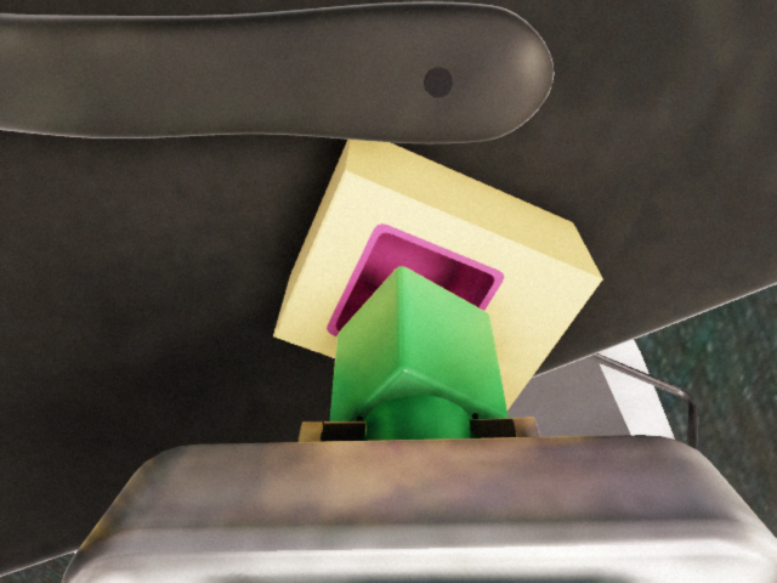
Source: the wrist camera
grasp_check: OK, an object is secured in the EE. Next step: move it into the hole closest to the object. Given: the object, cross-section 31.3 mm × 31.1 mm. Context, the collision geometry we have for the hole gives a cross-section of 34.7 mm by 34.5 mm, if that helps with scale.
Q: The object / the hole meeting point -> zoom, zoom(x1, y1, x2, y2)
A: zoom(230, 200, 540, 510)
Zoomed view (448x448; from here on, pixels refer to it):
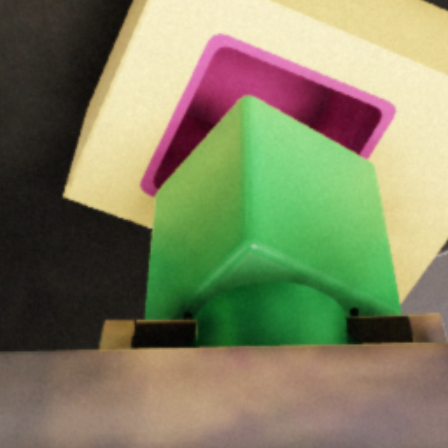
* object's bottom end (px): [264, 179]
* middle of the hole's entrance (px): [264, 149]
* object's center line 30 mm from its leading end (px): [268, 303]
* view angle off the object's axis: 43 deg
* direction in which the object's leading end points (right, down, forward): [0.00, -0.65, 0.76]
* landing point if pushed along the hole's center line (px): [263, 162]

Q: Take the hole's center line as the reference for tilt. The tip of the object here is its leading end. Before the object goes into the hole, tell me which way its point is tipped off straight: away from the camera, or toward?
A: Toward

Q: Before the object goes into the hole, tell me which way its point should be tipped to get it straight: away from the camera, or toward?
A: Away

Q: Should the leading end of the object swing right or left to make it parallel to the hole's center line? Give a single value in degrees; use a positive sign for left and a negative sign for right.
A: 0

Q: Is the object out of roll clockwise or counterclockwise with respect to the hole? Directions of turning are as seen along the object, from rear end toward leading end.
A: clockwise

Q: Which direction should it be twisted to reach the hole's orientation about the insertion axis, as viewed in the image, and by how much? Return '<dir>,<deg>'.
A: counterclockwise,11

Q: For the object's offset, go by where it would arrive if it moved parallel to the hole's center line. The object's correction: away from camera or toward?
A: Toward the camera.
